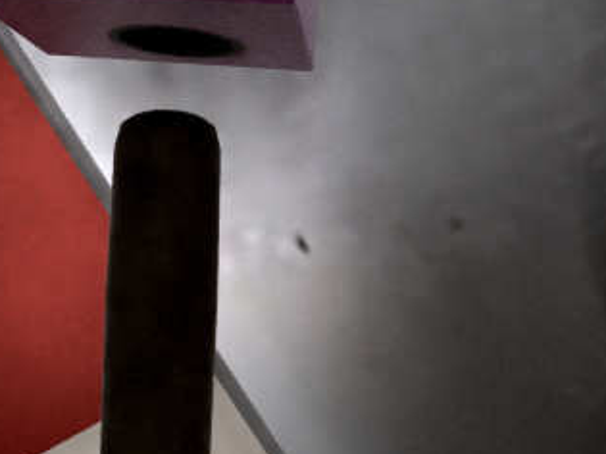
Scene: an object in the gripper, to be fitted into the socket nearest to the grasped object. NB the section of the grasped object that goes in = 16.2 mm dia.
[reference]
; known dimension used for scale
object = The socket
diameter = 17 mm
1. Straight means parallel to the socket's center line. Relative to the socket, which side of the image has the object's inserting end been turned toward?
Left
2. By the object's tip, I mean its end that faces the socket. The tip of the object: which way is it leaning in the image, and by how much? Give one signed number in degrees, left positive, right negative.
3.2°
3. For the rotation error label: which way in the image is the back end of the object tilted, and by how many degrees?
Right, 3.2°
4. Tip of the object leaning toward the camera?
No
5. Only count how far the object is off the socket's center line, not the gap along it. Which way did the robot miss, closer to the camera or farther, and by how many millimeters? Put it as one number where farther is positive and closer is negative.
+3.3 mm
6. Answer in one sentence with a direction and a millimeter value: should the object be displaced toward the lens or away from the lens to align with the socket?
It should be displaced 3.3 mm toward the lens.
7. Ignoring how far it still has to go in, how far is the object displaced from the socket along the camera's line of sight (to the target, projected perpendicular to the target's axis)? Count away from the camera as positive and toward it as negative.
+3.3 mm
